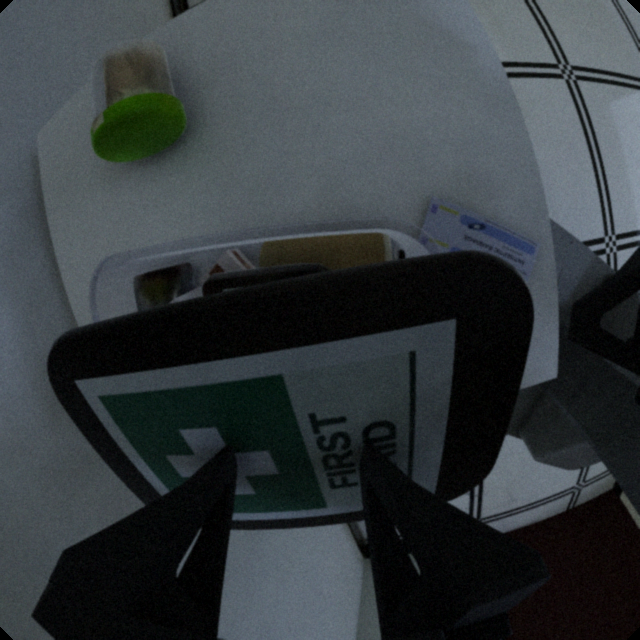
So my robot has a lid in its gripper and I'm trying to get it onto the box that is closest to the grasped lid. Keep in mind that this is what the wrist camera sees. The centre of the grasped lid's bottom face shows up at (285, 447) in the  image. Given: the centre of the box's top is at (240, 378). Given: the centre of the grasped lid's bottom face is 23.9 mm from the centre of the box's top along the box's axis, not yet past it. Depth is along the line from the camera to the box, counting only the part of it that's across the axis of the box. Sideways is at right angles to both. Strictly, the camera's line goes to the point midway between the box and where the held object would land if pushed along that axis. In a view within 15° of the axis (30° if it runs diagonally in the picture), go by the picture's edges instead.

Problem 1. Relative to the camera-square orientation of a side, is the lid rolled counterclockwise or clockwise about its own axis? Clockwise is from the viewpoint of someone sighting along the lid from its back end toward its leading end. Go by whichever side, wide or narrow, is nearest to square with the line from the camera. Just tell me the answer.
counterclockwise

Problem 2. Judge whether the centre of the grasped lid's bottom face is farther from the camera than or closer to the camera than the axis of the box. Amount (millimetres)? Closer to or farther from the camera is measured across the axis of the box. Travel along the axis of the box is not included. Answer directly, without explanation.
1.3 mm farther

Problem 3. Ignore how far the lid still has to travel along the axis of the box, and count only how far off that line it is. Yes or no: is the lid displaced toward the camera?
No

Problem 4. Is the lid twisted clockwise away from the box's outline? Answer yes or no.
No

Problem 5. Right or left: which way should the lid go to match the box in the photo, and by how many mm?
Left, 30.6 mm

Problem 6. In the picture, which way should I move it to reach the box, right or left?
left

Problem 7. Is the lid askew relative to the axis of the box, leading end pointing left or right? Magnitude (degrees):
13 degrees left

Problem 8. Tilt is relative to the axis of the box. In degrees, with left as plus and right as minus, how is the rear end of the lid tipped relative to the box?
-13°

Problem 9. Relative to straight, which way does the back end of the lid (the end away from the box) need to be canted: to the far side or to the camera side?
Camera side

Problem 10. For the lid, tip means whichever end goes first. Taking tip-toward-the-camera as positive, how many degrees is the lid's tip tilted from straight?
3 degrees

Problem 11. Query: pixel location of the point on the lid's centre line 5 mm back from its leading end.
(285, 457)

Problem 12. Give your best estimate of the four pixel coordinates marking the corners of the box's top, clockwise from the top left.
(78, 262), (454, 213), (434, 480), (140, 455)

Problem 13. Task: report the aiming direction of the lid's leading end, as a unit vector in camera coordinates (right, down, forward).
[-0.04, -0.45, 0.89]

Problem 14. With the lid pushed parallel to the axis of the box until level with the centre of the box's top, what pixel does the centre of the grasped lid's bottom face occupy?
(298, 412)
